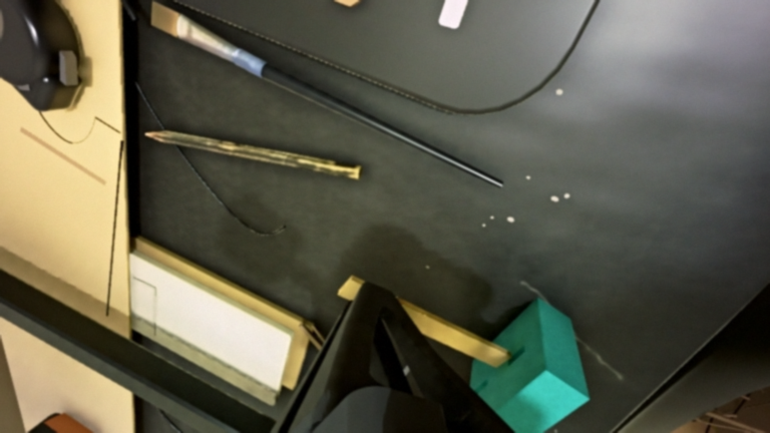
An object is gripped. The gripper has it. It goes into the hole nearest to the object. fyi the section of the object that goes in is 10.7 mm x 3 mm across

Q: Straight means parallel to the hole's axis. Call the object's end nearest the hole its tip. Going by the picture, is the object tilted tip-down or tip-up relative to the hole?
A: tip-up

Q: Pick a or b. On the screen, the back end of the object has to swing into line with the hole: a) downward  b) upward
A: b

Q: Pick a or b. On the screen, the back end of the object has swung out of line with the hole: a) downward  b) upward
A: a

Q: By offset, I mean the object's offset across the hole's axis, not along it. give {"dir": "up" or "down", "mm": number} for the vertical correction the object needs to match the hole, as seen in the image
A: {"dir": "up", "mm": 4.9}

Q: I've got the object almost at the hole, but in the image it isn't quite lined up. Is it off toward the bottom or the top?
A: bottom

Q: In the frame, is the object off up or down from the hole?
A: down

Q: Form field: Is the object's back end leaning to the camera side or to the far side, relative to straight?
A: The back end leans 16° to the camera side.

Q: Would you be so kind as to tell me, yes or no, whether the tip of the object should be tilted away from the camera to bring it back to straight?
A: No

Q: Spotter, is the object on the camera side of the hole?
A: No

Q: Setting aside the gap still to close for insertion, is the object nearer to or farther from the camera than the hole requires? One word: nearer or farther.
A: farther
